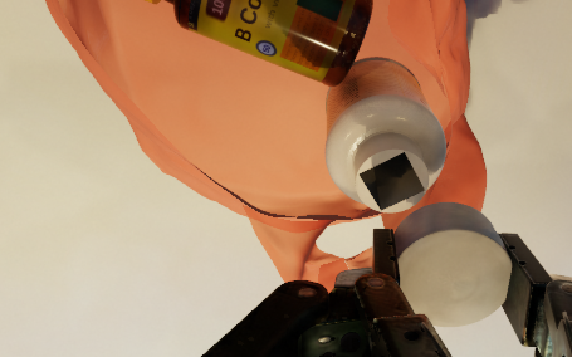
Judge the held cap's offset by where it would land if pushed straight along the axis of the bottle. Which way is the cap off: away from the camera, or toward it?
away

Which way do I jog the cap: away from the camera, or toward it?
toward

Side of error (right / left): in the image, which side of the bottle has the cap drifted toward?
Right

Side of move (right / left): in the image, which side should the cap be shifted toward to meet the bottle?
Left

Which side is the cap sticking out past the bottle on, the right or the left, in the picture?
right

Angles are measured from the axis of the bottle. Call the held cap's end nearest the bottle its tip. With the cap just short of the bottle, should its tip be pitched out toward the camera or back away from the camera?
Out toward the camera

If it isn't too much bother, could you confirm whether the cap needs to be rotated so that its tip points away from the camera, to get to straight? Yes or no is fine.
No

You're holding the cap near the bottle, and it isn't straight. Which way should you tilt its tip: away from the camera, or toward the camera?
toward

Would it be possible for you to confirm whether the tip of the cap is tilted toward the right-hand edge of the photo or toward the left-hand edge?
It is tilted toward the right-hand edge.

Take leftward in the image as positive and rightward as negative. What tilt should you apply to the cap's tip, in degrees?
3°
